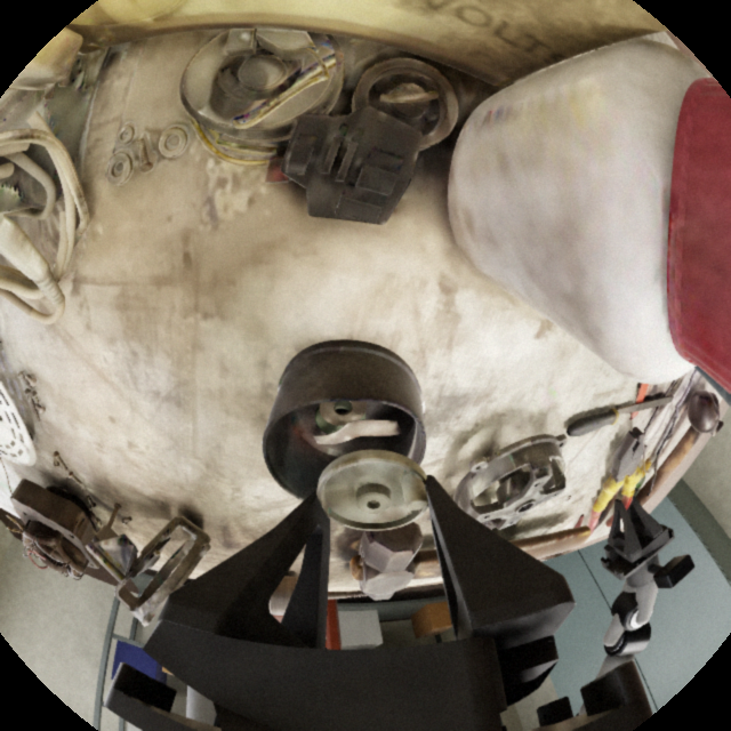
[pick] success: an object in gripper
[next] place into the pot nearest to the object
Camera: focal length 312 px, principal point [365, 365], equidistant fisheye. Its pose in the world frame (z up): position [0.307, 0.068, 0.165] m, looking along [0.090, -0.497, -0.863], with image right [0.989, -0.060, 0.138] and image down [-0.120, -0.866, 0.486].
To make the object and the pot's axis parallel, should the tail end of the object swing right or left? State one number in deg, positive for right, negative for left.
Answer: 10
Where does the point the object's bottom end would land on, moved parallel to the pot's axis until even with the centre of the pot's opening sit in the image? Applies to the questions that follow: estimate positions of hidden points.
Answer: [367, 461]
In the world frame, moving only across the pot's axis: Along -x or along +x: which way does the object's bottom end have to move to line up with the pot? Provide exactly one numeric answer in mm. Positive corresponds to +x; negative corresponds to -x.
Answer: -10
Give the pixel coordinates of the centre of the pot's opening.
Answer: [344, 464]
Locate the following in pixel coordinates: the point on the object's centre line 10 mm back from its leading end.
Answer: [372, 509]
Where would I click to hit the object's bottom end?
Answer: [373, 489]
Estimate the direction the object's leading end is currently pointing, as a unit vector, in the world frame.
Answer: [0.17, -0.08, -0.98]
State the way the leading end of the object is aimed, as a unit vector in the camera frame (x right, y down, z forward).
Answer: [0.04, -0.43, 0.90]
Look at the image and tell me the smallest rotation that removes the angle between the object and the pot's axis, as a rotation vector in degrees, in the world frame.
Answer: [5, 10, 0]
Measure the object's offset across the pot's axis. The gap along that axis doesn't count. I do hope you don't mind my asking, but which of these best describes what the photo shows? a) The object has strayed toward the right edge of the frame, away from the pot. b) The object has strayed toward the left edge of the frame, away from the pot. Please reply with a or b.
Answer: a
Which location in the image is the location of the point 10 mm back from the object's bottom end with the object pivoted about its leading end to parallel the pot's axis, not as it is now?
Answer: [377, 510]
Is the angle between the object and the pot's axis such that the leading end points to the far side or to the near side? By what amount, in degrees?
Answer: Far side, 5°
